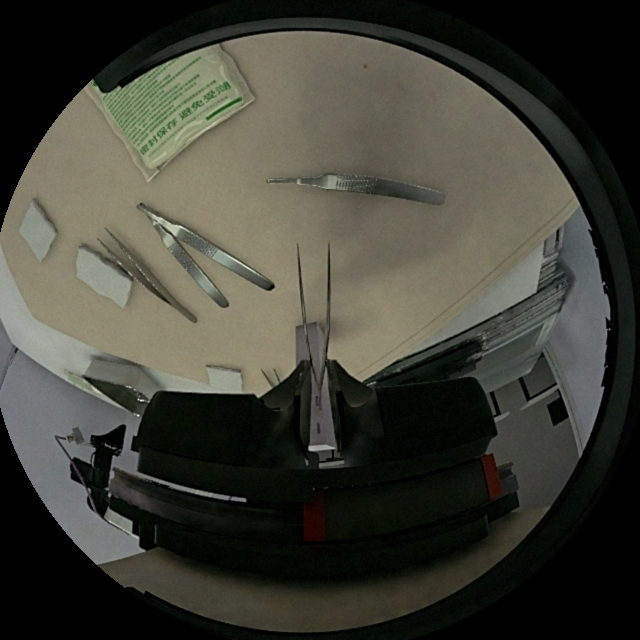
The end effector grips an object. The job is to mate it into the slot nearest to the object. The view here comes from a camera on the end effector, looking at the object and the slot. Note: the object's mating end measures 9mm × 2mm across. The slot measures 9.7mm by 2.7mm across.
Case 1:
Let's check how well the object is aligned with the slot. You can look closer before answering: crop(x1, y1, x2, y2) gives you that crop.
crop(290, 360, 390, 460)
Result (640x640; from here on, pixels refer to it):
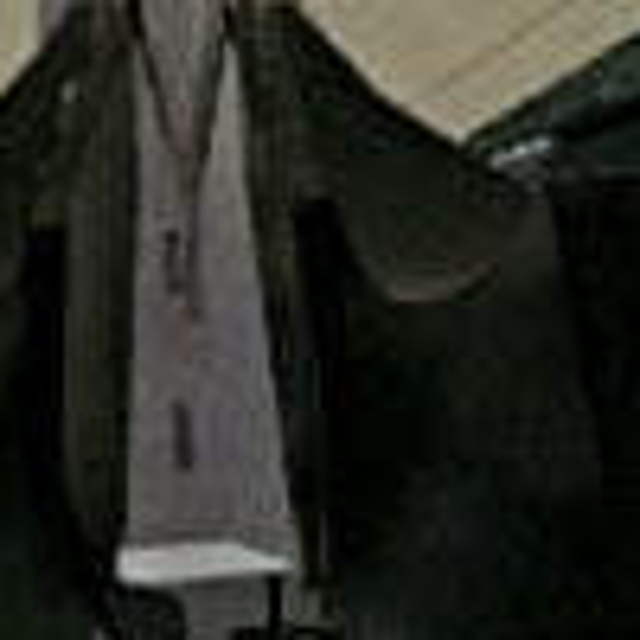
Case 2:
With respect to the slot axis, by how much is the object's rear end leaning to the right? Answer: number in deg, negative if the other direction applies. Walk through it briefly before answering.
Leading end at (193, 306)
50 mm back along its center line: (183, 89)
If it were straight, that would be at (51, 175)
The difference has a component of 121.8 px to the right
At about 9.51 px/mm, that's 121.8 / 9.51 = 12.8 mm
Its rear end leans asin(12.8 / 50) = 15° that way, so its leading end points to the left
Final answer: +15
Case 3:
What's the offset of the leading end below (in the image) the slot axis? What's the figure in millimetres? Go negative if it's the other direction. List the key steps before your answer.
Leading end at (193, 306), slot at (171, 264)
Gap along the axis ≈ 1.4 mm
Pushed straight in, it lands at (196, 309)
Its miss has a component of 47.2 px toward the bottom of the picture
Scale that way ≈ 7.2 px/mm
Offset = 47.2 / 7.2 = 6.6 mm
Final answer: +6.6
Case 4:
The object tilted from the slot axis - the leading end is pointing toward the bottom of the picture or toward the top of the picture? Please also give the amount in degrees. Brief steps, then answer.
Leading end at (193, 306)
50 mm back along its center line: (183, 89)
If it were straight, that would be at (51, 175)
The difference has a component of 83.0 px toward the top of the picture
At about 9.14 px/mm, that's 83.0 / 9.14 = 9.1 mm
Its rear end leans asin(9.1 / 50) = 10° that way, so its leading end points toward the bottom of the picture
Final answer: 10 degrees down
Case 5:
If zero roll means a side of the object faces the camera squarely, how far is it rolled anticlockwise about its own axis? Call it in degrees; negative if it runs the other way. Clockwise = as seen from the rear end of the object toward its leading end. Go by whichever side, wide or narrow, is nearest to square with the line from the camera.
+2
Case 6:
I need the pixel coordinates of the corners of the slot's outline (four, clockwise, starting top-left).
(159, 232), (179, 229), (184, 297), (164, 300)
